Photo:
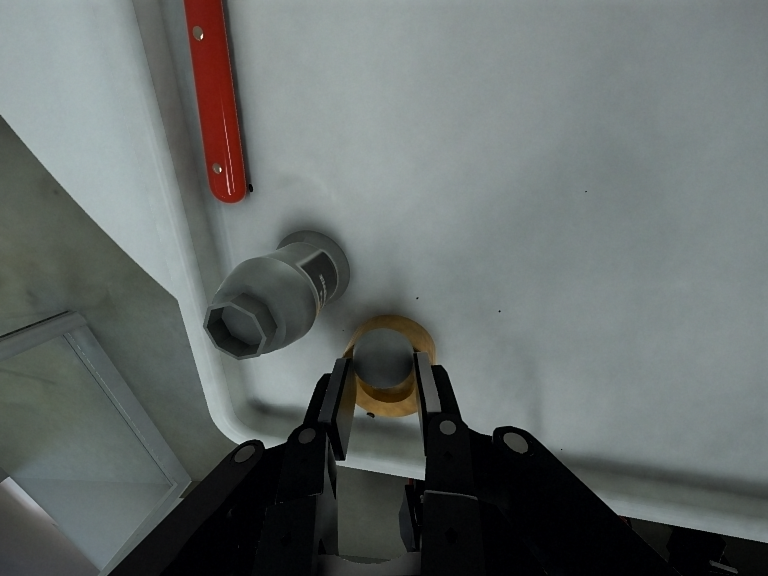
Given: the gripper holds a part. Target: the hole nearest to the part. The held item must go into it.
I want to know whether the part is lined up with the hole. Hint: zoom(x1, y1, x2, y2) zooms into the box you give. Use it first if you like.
zoom(270, 230, 460, 420)
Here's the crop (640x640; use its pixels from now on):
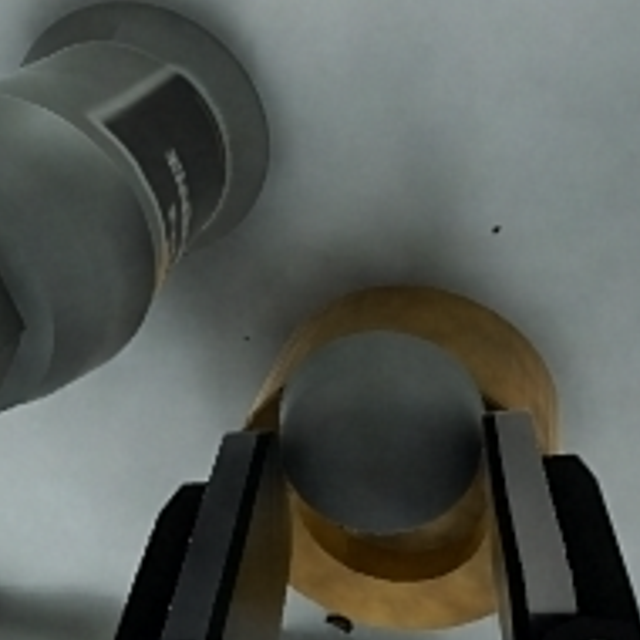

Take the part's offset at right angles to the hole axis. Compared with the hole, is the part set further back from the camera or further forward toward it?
Further forward

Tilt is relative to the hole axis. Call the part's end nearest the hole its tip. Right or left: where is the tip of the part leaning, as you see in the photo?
left

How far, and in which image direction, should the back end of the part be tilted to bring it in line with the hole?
8° to the left
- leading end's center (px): [381, 419]
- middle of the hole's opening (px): [391, 507]
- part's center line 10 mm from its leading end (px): [379, 464]
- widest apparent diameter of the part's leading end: 204 px
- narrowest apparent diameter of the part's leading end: 167 px
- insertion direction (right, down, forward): [0.17, -0.38, 0.91]
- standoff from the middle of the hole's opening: 5 mm
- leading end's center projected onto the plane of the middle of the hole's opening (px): [386, 400]
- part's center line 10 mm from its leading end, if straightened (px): [369, 463]
